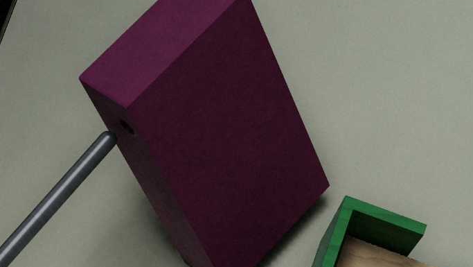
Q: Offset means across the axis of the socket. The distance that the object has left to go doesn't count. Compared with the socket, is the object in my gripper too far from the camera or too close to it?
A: It's too far from the camera.
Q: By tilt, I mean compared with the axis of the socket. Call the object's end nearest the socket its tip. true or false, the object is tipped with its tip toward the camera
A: false
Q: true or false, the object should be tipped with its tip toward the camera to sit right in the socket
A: true
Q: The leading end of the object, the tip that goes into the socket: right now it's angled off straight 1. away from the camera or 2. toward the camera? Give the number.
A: 1
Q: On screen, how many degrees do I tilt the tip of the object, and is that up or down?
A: 3°, down
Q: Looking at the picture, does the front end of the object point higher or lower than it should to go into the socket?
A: higher
